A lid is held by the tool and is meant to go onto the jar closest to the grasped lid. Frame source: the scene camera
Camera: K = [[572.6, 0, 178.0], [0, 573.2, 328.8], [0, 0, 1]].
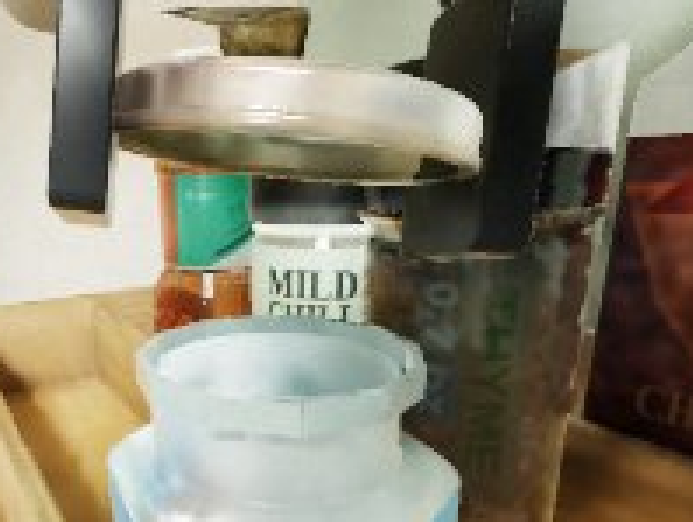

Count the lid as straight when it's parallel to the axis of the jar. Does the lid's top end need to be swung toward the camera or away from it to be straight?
The top end needs to be swung toward the camera.

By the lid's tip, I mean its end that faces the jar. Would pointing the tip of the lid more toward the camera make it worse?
Yes

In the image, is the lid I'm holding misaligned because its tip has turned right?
No
